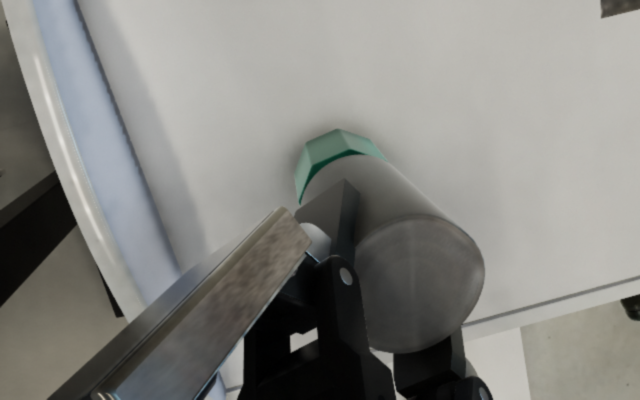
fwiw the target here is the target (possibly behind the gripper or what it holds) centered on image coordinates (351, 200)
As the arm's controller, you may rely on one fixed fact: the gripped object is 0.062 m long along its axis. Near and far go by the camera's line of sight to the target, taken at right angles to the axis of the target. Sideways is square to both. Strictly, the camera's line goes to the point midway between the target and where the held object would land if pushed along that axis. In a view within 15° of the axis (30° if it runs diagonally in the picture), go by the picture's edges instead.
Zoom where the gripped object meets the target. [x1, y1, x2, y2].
[230, 130, 430, 330]
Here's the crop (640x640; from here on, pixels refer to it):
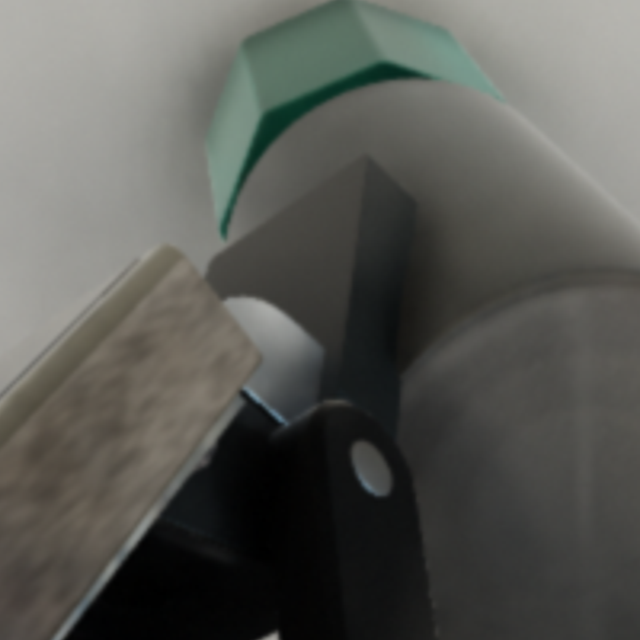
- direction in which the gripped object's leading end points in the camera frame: [-0.19, -0.35, 0.92]
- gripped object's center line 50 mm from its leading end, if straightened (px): (480, 432)
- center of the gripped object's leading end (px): (400, 249)

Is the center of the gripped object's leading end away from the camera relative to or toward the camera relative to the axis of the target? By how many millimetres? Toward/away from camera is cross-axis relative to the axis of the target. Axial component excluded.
away, 2.6 mm

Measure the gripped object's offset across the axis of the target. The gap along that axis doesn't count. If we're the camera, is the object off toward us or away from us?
away from us
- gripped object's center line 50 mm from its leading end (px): (533, 444)

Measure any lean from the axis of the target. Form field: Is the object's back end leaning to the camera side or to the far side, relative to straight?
The back end leans 4.0° to the far side.

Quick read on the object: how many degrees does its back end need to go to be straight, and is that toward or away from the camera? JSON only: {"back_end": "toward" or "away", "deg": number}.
{"back_end": "toward", "deg": 4.0}
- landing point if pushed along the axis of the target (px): (396, 242)

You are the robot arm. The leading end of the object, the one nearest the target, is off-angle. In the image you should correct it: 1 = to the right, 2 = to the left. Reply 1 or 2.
1

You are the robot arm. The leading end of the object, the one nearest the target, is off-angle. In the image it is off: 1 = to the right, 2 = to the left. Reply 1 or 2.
2
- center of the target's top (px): (387, 224)
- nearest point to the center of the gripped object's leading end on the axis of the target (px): (390, 231)
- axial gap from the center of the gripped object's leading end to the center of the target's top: 2.8 mm
